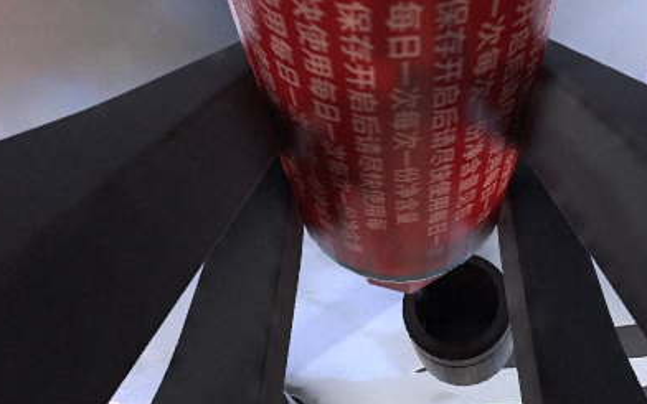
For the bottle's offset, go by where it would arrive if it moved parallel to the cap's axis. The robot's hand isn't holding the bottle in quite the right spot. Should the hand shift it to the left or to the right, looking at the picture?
It should shift it to the right.

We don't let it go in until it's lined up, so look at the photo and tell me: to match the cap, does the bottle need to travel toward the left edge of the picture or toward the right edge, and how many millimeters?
Toward the right edge, 5 mm

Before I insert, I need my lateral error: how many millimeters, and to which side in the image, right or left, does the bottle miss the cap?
5 mm, left

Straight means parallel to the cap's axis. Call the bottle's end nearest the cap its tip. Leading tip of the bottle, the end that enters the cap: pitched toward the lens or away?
Away

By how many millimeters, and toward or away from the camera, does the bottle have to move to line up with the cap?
1 mm away from the camera.

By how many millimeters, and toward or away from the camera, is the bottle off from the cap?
1 mm toward the camera.

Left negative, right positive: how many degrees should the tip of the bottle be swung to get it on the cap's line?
7°

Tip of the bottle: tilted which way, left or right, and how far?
7° to the left
